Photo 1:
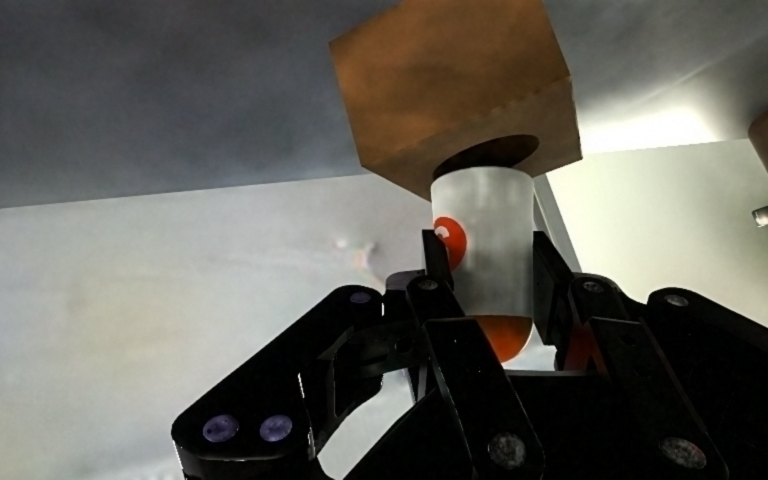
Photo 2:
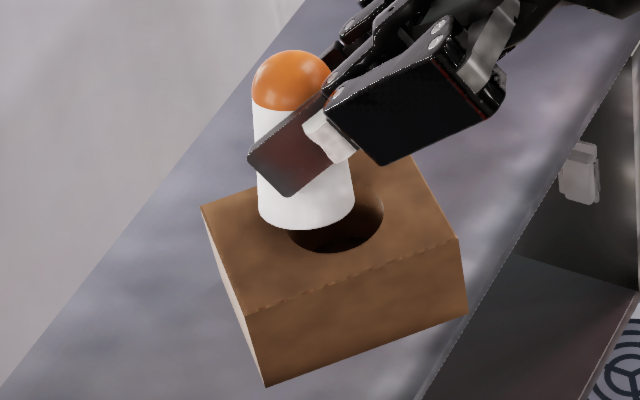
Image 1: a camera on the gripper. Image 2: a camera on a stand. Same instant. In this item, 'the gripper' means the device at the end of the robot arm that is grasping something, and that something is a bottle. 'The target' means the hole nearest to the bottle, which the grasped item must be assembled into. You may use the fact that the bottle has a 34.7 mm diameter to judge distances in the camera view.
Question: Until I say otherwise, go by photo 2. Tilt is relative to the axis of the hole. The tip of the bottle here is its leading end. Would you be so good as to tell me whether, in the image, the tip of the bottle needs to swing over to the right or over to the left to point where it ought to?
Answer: It needs to swing 6° over to the right.
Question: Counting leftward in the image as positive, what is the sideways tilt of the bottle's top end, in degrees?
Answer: -6°
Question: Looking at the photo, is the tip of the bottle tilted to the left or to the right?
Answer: To the left.
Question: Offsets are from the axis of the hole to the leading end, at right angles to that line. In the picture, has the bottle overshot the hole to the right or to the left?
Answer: It has overshot to the left.
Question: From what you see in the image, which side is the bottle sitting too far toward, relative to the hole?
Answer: The left
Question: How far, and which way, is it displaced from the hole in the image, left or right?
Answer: 8.7 mm left
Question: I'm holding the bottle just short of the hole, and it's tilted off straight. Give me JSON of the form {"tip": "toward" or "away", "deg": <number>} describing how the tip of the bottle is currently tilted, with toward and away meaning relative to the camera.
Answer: {"tip": "toward", "deg": 15}
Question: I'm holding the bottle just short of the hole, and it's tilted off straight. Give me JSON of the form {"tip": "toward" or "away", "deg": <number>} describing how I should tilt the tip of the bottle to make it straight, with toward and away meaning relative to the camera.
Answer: {"tip": "away", "deg": 15}
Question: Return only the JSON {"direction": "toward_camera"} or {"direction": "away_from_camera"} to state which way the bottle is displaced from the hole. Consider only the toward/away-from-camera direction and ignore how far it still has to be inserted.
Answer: {"direction": "away_from_camera"}
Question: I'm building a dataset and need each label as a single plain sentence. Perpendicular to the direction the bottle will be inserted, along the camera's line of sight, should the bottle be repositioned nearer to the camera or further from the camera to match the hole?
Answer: It should be repositioned nearer to the camera.
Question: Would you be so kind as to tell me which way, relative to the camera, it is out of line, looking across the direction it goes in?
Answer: Away from the camera
